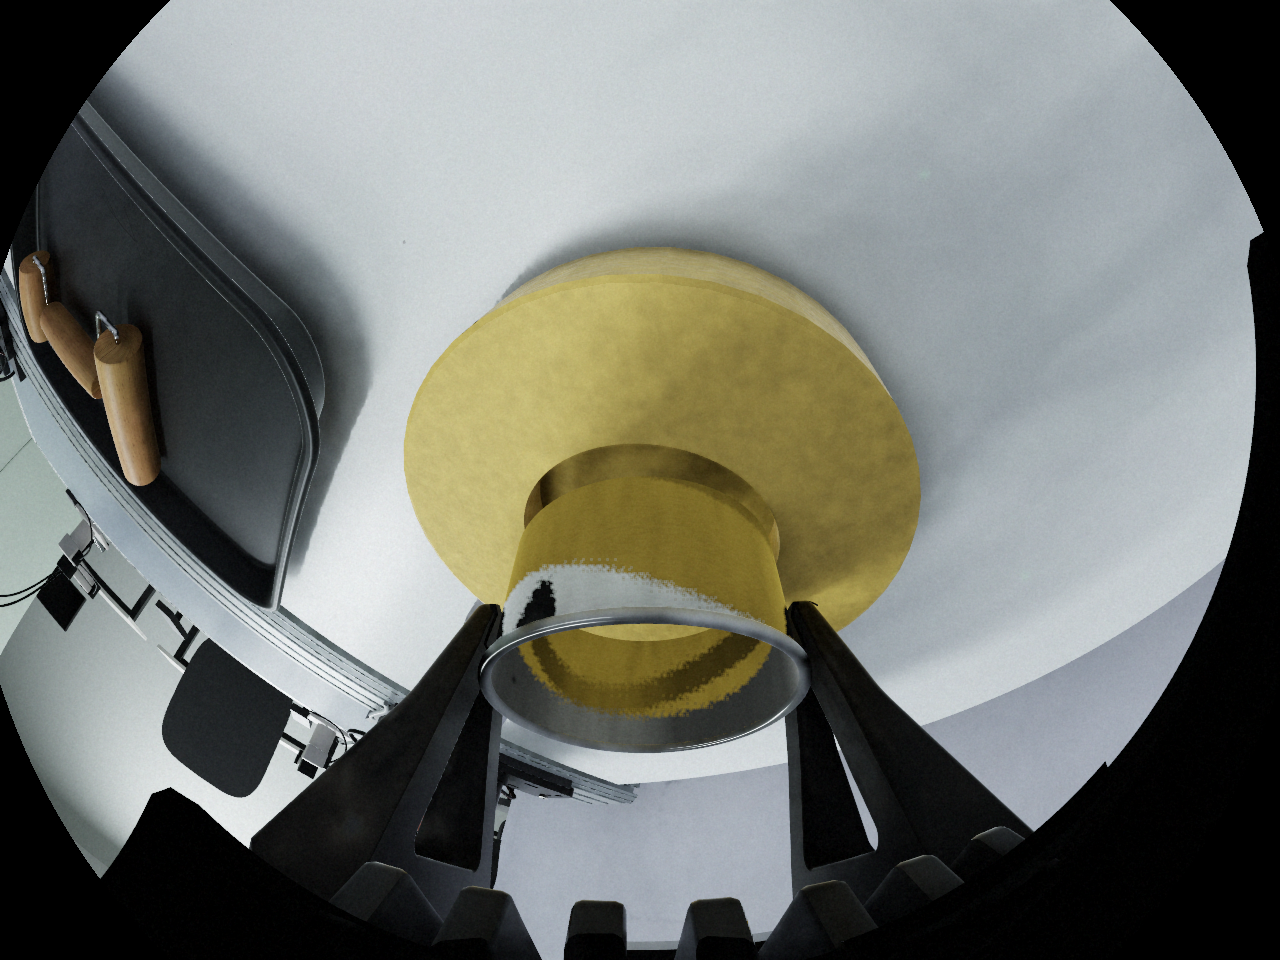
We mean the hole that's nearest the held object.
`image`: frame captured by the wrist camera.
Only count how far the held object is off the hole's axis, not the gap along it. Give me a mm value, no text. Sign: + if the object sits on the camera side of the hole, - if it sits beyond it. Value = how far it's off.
-4.0
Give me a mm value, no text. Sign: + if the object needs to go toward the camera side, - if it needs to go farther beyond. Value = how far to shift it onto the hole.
4.0
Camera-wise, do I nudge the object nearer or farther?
nearer
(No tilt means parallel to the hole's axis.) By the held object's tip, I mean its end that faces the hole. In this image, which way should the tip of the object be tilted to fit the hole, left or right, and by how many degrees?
Right, 8 degrees
